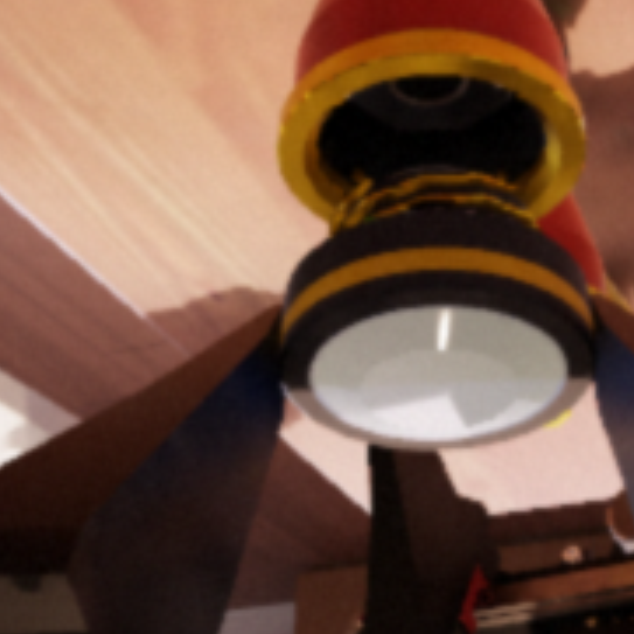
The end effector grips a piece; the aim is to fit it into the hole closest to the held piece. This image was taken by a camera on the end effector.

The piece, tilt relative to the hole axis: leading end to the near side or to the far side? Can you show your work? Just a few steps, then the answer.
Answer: Leading end at (435, 215)
30 mm back along its center line: (438, 353)
If it were straight, that would be at (439, 361)
The difference has a component of 7.0 px to the near side
At about 2.74 px/mm, that's 7.0 / 2.74 = 2.6 mm
Its back end leans asin(2.6 / 30) = 5° that way, so its leading end points to the far side
=> Far side
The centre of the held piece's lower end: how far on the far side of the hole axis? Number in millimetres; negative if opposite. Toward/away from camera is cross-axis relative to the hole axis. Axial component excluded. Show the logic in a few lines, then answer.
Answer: Leading end at (435, 215), hole at (432, 163)
Gap along the axis ≈ 3.2 mm
Pushed straight in, it lands at (434, 201)
Its miss has a component of 38.4 px to the far side
Scale that way ≈ 3.36 px/mm
Offset = 38.4 / 3.36 = 11.4 mm
=> 11.4
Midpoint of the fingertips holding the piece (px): (437, 312)
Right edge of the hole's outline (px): (557, 159)
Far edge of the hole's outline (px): (435, 233)
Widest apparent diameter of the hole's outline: 249 px
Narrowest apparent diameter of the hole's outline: 155 px
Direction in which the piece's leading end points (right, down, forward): [-0.04, -0.81, 0.58]
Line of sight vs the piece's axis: 50°
